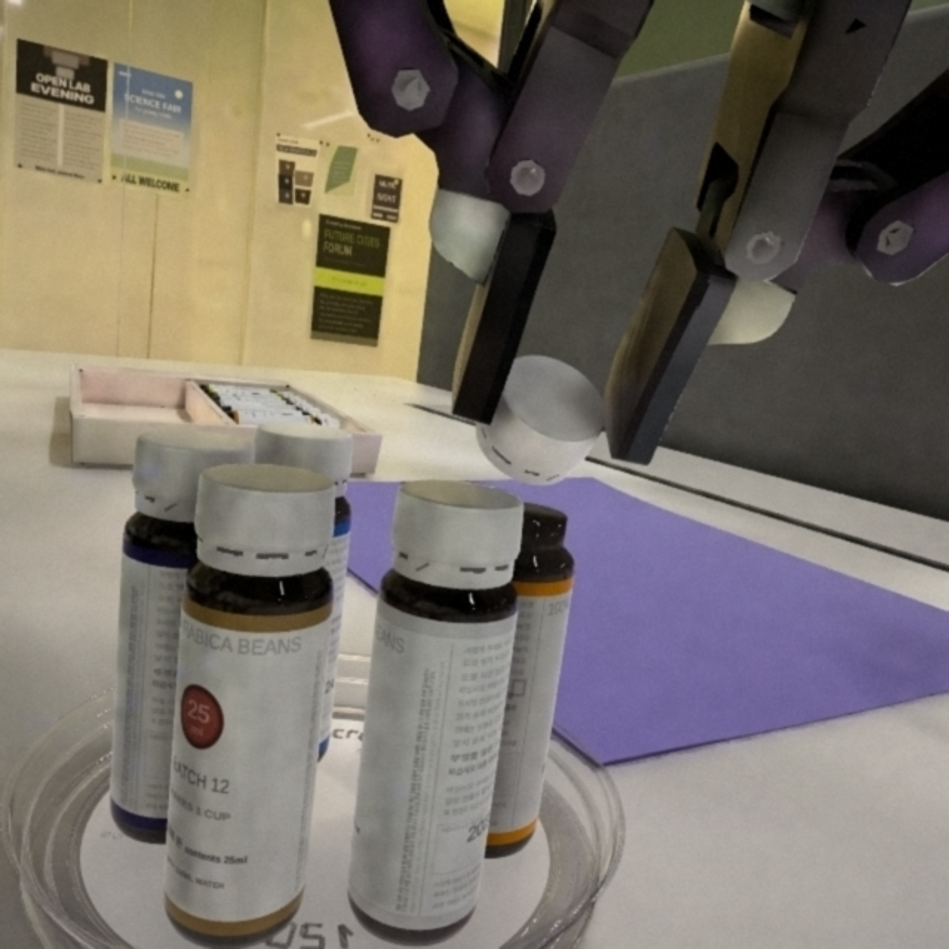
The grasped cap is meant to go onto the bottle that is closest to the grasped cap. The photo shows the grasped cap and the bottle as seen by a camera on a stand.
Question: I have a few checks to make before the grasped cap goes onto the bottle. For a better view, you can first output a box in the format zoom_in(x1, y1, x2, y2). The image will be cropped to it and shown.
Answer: zoom_in(400, 330, 620, 550)
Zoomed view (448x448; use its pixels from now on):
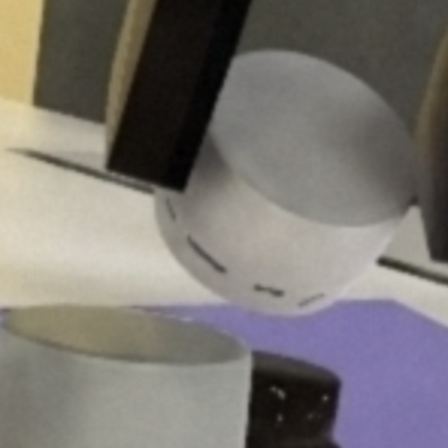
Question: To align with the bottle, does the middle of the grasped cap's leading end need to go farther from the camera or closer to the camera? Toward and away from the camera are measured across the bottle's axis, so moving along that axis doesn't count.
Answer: Farther
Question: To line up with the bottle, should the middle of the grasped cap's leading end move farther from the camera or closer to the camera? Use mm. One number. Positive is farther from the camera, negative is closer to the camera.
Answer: 4
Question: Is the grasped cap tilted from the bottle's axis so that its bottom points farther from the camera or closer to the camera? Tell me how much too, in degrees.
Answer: Farther, 38°
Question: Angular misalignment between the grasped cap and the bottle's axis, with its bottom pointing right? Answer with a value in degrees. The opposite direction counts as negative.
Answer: -17
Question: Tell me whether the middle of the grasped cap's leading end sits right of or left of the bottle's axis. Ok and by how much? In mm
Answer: Left, 1 mm
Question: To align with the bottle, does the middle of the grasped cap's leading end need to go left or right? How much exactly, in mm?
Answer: Right, 1 mm
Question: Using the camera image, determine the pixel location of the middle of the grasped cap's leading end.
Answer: (255, 228)
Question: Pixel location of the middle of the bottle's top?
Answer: (248, 368)
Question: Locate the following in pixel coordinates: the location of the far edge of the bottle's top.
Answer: (251, 350)
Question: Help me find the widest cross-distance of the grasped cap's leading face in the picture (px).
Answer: 219 px
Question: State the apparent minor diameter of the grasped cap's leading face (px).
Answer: 149 px
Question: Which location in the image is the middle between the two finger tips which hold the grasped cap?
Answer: (291, 169)
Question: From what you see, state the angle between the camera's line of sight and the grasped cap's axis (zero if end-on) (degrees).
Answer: 47°
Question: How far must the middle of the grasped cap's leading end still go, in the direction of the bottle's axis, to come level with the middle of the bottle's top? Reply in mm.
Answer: 14 mm
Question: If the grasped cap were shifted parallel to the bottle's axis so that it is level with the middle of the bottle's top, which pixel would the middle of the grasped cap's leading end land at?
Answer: (235, 376)
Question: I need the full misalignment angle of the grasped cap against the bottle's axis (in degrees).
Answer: 41°
